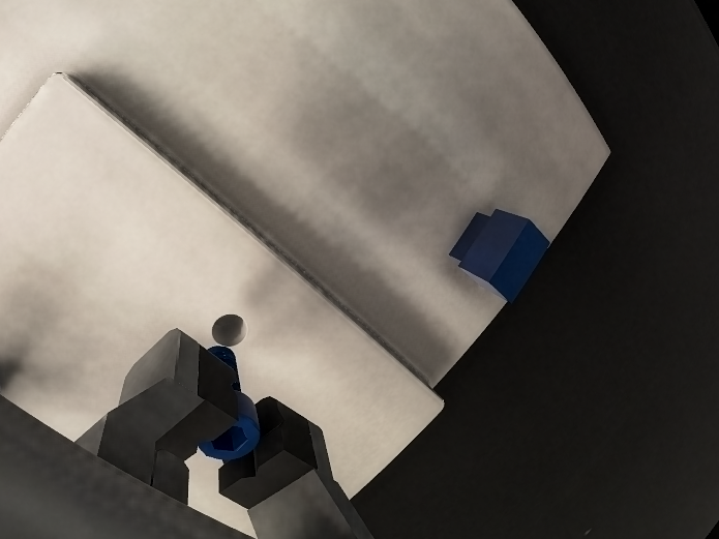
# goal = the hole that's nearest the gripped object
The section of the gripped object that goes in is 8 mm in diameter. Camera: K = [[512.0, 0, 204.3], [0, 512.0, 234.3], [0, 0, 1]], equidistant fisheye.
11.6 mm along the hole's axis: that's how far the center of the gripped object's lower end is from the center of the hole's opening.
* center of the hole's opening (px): (229,330)
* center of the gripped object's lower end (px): (218,358)
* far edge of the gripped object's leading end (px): (222,371)
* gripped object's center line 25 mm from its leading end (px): (226,427)
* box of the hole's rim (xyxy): [212, 314, 246, 346]
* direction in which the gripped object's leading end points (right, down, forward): [-0.04, -0.34, 0.94]
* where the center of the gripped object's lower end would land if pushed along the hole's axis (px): (212,338)
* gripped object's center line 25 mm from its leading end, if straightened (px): (234,414)
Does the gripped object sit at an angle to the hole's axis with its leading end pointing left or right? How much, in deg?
right, 5 degrees
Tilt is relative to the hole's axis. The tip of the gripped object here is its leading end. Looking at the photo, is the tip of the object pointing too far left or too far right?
It's pointing too far right.
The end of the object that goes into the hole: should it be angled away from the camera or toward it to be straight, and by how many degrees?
Away from the camera, 6°
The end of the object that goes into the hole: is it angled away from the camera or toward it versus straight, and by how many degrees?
Toward the camera, 6°
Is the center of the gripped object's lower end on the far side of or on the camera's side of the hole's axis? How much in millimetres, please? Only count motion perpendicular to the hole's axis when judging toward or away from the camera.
far side, 1 mm
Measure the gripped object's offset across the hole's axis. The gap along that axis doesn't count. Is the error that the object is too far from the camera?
Yes
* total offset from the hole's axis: 5 mm
